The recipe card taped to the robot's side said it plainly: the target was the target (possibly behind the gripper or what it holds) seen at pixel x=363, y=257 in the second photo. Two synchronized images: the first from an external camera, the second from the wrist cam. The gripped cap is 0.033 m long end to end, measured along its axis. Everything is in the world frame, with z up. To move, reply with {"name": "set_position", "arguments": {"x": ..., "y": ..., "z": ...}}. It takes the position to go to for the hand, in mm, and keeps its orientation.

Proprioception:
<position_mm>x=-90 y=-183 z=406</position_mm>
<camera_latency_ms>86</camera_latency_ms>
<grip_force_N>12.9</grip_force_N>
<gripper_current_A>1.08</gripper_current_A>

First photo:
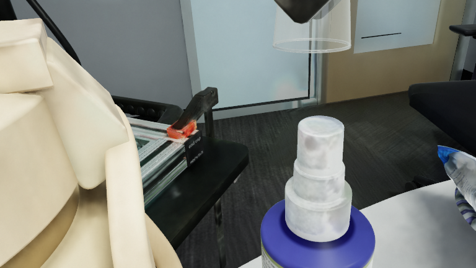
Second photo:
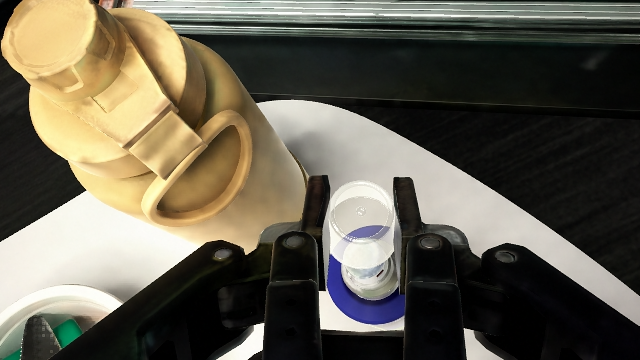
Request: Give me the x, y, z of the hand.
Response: x=-90 y=-183 z=406
